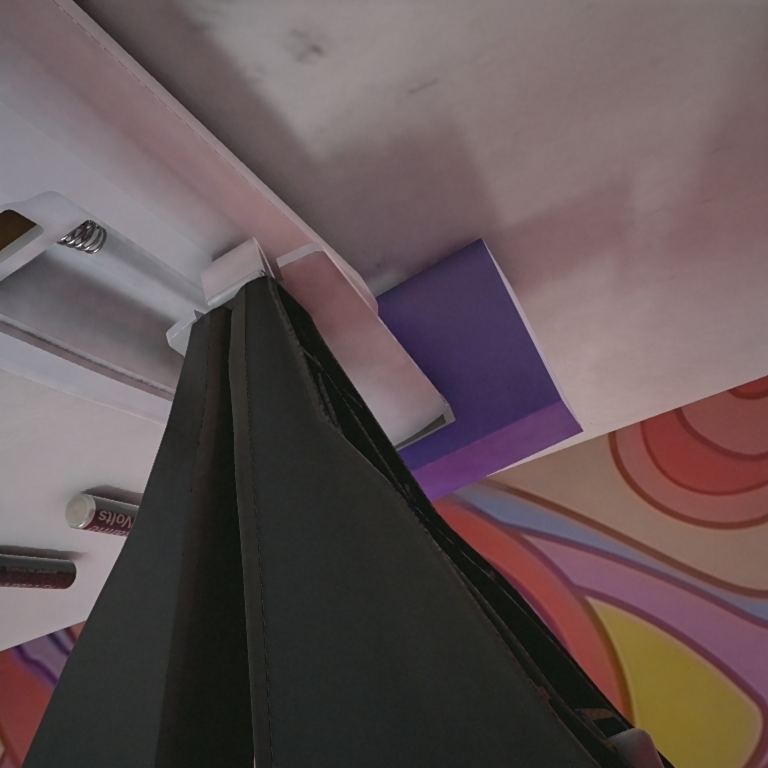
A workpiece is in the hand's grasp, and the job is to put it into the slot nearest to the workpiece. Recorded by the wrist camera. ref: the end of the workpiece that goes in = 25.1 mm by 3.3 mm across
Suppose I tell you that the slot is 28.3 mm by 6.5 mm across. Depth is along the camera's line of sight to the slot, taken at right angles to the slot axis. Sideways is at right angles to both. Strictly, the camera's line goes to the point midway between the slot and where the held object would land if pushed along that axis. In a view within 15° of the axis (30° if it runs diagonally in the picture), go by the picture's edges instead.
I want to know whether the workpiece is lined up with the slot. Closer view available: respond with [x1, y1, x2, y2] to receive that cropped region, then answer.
[40, 210, 490, 660]
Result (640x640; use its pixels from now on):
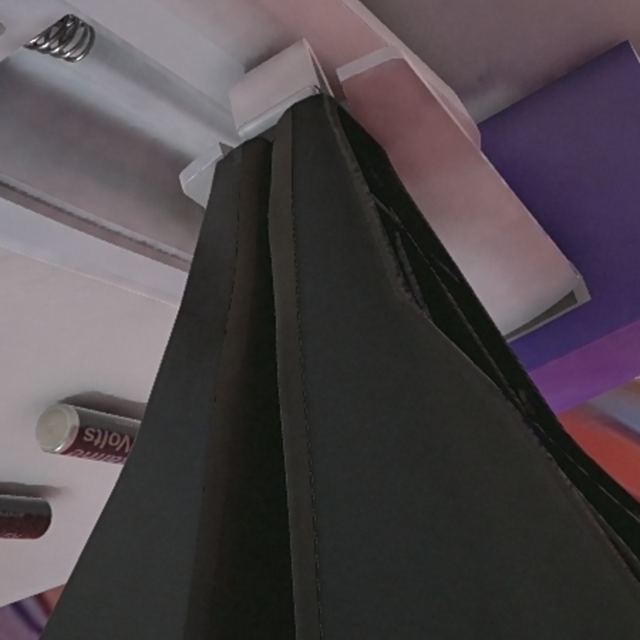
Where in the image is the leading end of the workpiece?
(510, 323)
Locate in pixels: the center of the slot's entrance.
(488, 326)
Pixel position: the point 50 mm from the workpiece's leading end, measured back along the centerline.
(342, 168)
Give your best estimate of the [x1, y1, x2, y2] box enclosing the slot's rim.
[404, 266, 578, 384]
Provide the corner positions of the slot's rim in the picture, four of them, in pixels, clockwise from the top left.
(404, 347), (563, 266), (578, 304), (415, 384)
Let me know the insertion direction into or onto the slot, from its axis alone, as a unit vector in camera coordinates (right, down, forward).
[0.42, 0.29, 0.86]
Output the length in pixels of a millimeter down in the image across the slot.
6.7
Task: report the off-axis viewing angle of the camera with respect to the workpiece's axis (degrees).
28.4°
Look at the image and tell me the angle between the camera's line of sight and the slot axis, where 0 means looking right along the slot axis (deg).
28.0°
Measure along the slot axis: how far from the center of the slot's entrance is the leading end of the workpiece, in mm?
0 mm
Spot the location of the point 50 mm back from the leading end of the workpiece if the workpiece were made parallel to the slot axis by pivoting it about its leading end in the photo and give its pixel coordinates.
(318, 216)
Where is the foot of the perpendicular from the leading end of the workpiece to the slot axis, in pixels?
(487, 326)
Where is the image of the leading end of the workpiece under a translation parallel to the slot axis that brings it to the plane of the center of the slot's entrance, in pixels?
(511, 324)
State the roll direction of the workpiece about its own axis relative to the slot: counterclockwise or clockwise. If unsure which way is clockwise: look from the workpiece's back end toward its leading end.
Counterclockwise
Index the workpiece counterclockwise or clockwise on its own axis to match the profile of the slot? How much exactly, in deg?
Clockwise, 4.6°
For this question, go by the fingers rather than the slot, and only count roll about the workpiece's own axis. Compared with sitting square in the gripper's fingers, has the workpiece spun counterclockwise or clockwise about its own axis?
Counterclockwise
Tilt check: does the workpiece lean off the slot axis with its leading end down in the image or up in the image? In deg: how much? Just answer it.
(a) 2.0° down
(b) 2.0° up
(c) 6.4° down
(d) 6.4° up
c
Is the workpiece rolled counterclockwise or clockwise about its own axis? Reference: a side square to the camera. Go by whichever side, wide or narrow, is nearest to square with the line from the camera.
Clockwise
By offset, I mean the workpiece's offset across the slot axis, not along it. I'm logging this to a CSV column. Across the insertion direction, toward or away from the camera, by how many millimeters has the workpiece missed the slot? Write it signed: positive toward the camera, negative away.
3
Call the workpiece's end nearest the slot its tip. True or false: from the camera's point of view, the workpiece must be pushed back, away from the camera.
True
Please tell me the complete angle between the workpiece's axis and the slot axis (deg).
6.5°
